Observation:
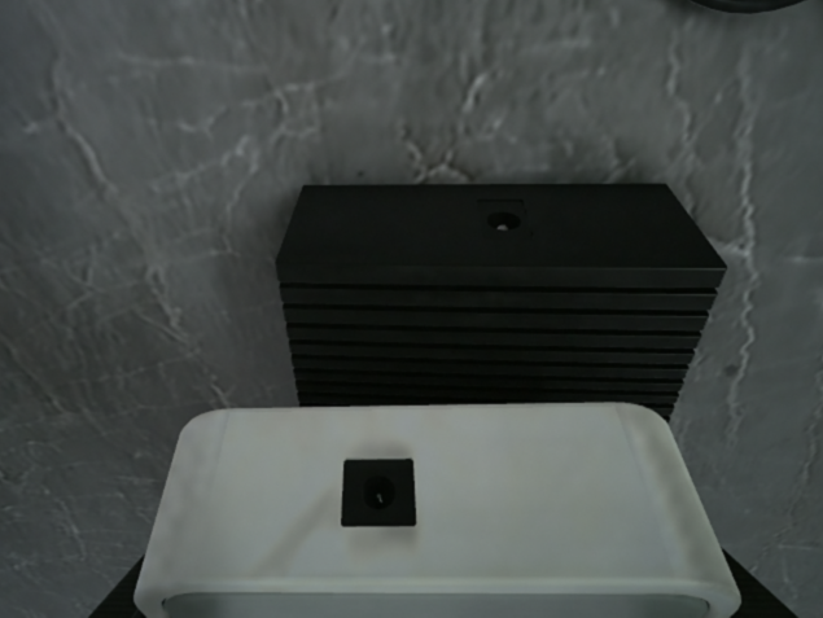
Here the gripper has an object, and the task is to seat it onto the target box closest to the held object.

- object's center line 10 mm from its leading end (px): (420, 605)

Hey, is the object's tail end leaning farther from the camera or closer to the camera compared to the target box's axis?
farther

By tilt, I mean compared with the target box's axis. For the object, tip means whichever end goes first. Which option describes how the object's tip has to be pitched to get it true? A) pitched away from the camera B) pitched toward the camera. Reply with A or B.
A

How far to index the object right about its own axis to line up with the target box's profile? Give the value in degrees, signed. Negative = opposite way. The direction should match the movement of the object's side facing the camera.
+0.2

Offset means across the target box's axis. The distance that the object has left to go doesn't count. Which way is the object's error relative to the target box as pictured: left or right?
Left
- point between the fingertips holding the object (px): (418, 539)
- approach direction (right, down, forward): [0.09, -0.56, 0.82]
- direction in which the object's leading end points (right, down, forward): [0.02, -0.67, 0.74]
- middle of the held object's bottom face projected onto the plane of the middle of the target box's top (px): (417, 495)
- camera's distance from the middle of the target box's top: 14.1 cm

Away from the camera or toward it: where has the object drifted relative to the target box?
Toward it
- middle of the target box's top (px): (468, 526)

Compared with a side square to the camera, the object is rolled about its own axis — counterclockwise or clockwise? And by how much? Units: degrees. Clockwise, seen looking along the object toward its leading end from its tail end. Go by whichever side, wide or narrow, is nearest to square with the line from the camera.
clockwise, 1.1 degrees

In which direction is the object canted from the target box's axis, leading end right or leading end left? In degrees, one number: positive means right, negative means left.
-3.0

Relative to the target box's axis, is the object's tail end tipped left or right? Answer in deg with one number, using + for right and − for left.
+3.0
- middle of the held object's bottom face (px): (417, 546)
